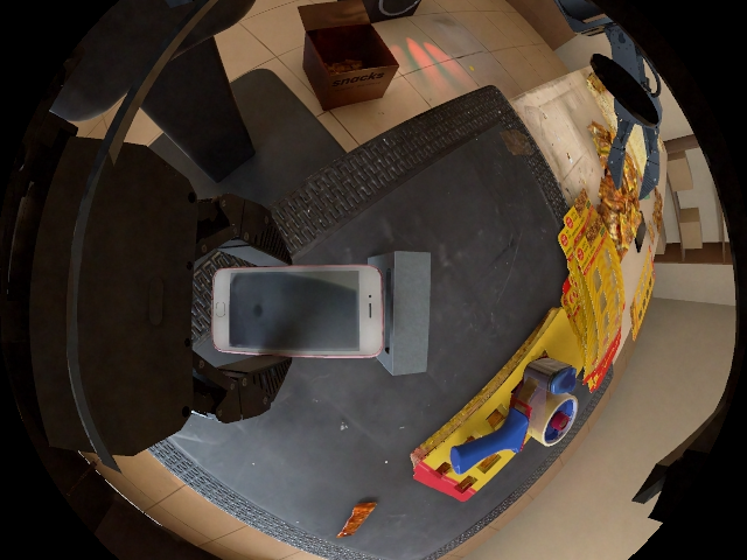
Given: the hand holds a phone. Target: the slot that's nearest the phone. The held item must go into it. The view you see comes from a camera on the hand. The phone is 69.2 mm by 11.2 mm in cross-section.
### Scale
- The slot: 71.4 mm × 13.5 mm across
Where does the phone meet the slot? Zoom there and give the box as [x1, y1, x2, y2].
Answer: [60, 70, 460, 470]
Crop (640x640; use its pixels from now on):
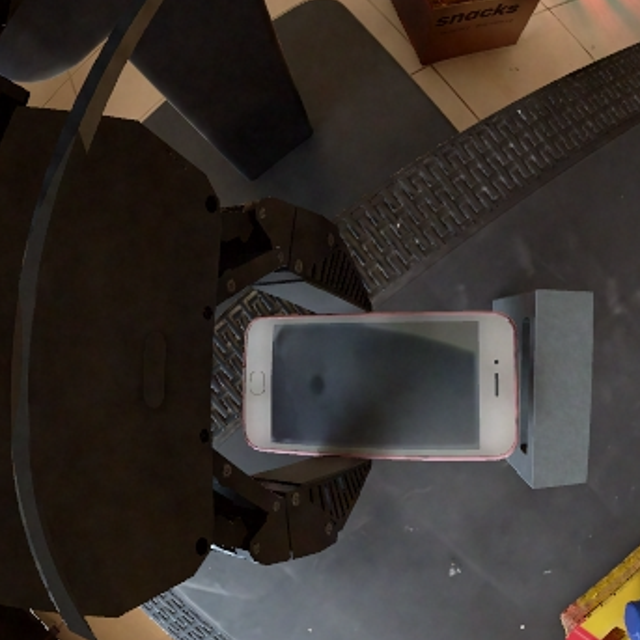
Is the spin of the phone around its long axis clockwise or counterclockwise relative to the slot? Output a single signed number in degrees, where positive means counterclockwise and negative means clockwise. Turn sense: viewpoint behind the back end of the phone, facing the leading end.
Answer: 10
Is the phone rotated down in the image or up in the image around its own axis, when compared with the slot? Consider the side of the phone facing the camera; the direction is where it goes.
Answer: Up
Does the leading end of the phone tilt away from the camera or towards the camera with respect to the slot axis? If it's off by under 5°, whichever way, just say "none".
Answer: Towards
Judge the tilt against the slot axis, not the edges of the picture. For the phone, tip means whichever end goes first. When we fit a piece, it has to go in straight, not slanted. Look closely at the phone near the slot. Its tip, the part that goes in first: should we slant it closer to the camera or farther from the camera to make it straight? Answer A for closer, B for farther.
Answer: B
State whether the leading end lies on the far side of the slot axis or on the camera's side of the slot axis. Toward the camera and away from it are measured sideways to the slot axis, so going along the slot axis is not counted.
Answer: Camera's side
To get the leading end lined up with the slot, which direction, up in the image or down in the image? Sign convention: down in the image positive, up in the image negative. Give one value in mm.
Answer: 1.2
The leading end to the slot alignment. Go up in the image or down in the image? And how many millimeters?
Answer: 1.2 mm down
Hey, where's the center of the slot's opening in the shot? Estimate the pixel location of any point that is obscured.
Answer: (524, 387)
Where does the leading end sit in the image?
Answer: (517, 384)
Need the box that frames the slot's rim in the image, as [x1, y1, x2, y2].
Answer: [519, 317, 529, 456]
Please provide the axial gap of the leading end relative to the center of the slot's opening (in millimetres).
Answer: 9.5
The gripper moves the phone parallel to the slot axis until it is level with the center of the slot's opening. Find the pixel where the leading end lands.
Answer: (536, 384)
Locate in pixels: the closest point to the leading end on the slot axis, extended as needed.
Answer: (507, 387)
